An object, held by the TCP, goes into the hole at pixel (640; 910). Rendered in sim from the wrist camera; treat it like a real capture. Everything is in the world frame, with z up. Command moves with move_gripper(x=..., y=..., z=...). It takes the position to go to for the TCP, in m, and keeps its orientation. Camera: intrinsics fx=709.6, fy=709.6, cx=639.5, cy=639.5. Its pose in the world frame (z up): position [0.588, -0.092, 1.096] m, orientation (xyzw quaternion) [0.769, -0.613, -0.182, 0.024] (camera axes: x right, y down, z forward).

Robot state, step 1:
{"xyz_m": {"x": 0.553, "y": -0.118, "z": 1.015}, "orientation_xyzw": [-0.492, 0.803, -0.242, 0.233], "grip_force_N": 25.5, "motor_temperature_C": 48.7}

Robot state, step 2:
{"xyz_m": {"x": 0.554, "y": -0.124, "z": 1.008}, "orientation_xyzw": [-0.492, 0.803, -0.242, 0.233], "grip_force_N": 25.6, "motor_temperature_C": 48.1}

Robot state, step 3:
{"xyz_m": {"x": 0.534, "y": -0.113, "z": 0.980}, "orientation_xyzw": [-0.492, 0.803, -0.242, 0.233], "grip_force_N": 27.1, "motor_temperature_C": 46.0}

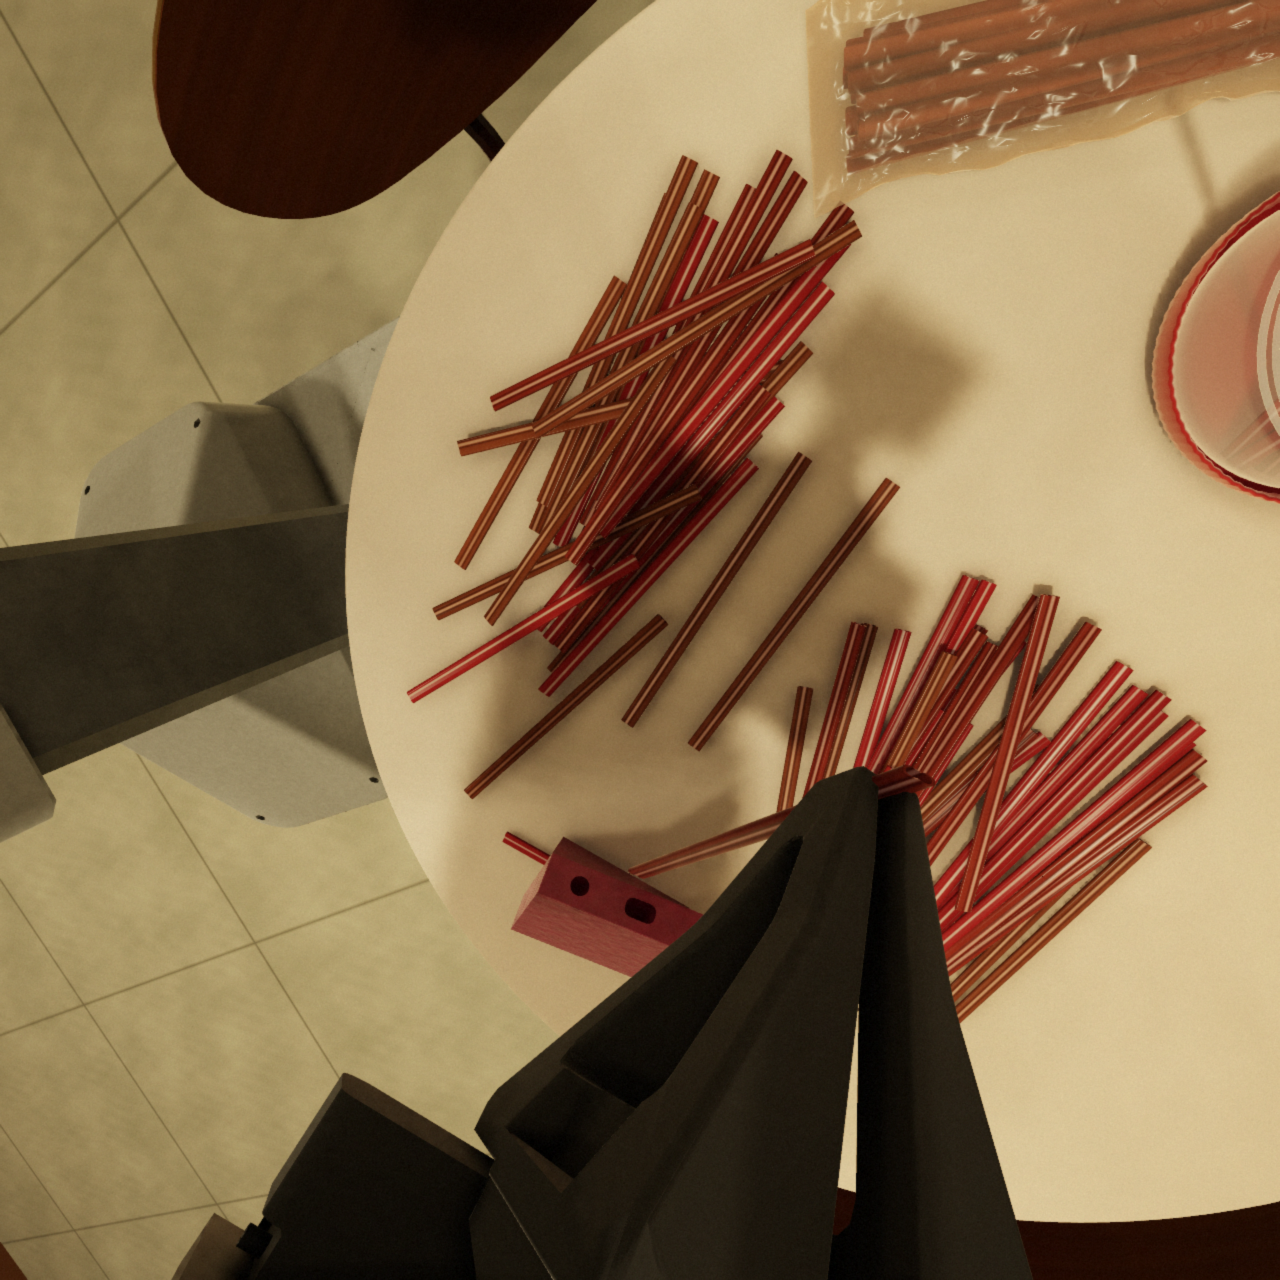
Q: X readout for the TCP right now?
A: 0.534
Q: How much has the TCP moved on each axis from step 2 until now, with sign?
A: {"x": -0.020, "y": 0.011, "z": -0.028}
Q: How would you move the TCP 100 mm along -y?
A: move_gripper(x=0.534, y=-0.213, z=0.980)
